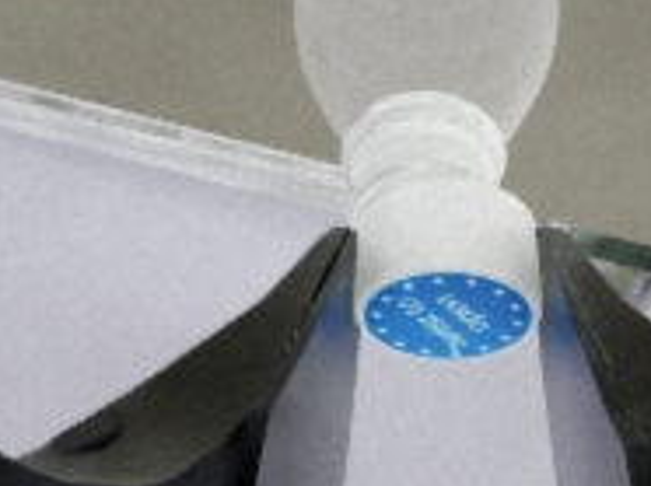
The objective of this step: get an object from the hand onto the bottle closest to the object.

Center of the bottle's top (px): (421, 234)
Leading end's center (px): (446, 233)
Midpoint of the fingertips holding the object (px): (446, 220)
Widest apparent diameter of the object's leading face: 179 px
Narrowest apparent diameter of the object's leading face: 103 px
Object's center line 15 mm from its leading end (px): (447, 316)
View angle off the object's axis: 56 degrees
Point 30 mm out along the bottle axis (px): (418, 388)
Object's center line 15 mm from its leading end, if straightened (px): (447, 306)
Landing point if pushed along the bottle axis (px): (446, 213)
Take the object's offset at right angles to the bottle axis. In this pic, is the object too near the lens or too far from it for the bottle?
Too near
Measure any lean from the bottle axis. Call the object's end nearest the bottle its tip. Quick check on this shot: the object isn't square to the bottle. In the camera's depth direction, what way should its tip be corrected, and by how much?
Away from the camera, 9°
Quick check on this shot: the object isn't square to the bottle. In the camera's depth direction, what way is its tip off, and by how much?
Toward the camera, 9°
